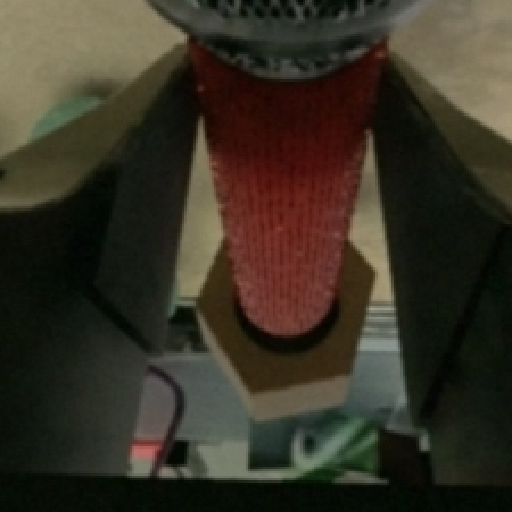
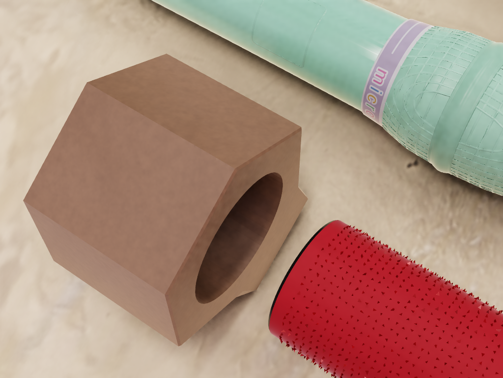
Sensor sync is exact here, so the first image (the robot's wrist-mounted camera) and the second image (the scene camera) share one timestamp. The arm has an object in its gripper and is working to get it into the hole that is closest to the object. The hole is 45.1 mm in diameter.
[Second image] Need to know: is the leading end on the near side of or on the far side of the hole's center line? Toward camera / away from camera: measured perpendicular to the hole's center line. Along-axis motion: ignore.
near side
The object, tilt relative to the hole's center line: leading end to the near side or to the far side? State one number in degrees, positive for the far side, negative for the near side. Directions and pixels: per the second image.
3
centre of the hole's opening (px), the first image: [287, 288]
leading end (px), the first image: [286, 277]
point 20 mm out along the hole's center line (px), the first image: [287, 271]
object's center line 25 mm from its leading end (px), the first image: [286, 257]
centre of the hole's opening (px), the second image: [240, 238]
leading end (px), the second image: [304, 276]
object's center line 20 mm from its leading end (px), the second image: [364, 312]
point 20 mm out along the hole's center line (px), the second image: [296, 273]
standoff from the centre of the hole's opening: 23 mm
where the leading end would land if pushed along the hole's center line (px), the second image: [239, 235]
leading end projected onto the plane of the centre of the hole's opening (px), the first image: [286, 297]
